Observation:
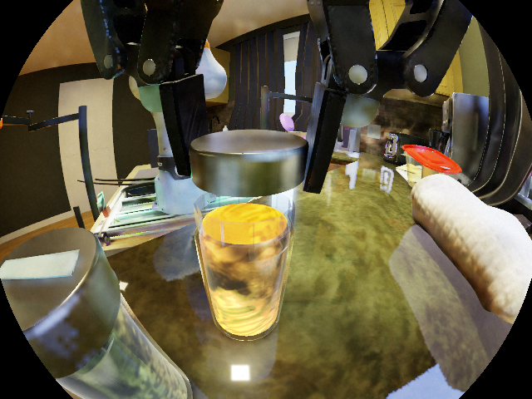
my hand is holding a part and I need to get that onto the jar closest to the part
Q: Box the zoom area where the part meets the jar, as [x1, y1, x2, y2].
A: [160, 100, 350, 290]
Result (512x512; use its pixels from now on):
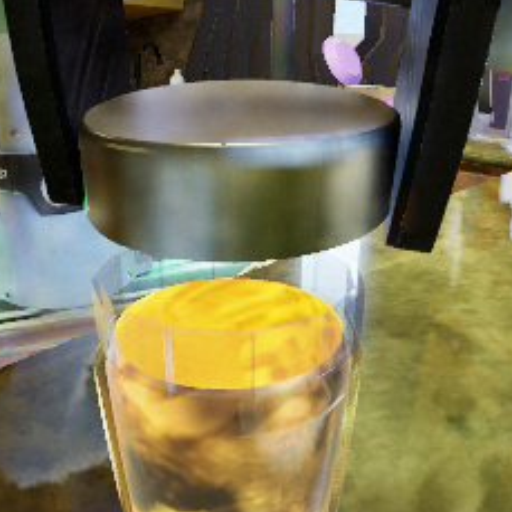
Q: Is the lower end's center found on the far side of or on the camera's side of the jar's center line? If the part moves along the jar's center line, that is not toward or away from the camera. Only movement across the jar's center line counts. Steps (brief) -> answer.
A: Lower end at (238, 188), jar at (227, 269)
Gap along the axis ≈ 11.0 mm
Pushed straight on, it lands at (238, 259)
Its miss has a component of 10.2 px away from the camera
Scale that way ≈ 2.3 px/mm
Offset = 10.2 / 2.3 = 4.4 mm
Answer: Far side
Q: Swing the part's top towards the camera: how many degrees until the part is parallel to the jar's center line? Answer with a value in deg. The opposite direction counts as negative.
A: -9
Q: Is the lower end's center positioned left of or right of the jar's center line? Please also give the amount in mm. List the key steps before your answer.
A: Lower end at (238, 188), jar at (227, 269)
Gap along the axis ≈ 11.0 mm
Pushed straight on, it lands at (238, 259)
Its miss has a component of 11.0 px right
Scale that way ≈ 6.7 px/mm
Offset = 11.0 / 6.7 = 1.6 mm
Answer: Right, 1.6 mm
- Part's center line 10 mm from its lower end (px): (238, 122)
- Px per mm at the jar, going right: 6.9
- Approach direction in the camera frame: [-0.03, 0.94, 0.35]
